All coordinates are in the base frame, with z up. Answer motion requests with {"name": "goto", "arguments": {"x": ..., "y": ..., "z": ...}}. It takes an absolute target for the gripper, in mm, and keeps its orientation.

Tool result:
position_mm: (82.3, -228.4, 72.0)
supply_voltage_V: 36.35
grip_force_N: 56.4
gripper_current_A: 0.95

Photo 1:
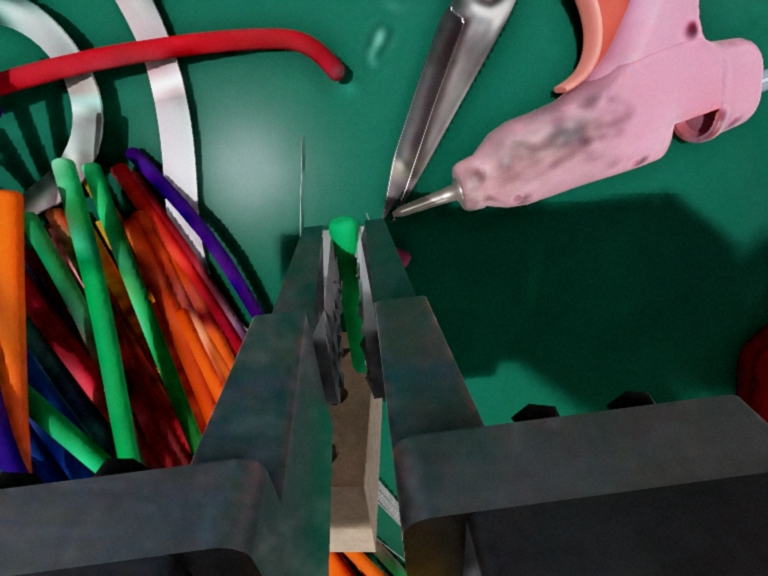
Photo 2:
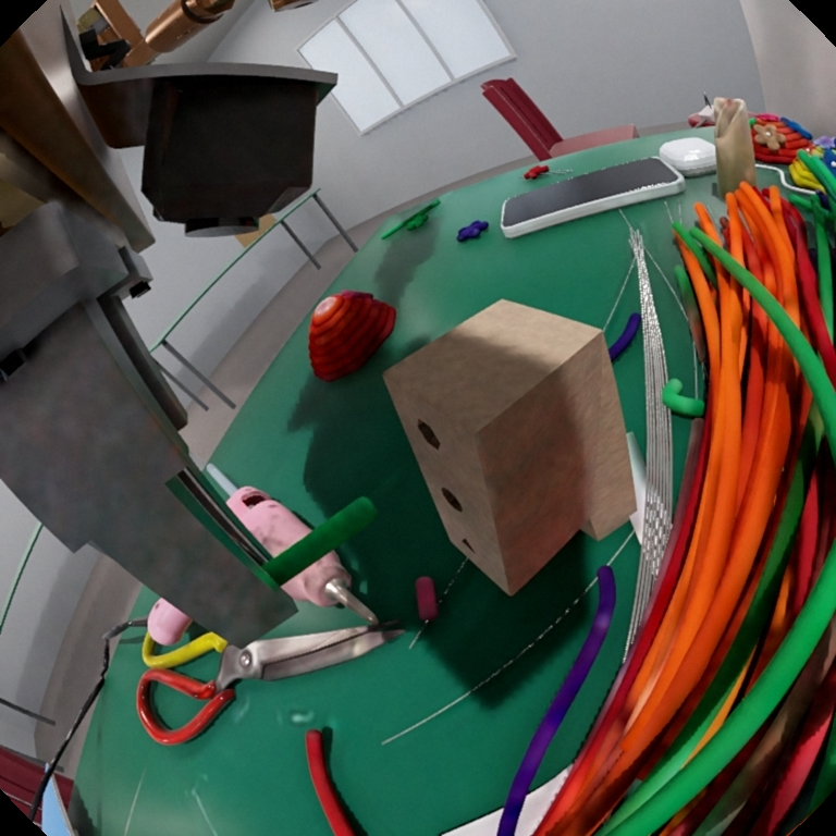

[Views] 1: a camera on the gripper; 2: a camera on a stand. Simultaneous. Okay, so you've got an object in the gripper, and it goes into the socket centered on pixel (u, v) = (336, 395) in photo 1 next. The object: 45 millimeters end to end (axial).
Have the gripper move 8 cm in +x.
{"name": "goto", "arguments": {"x": 162.3, "y": -228.4, "z": 72.0}}
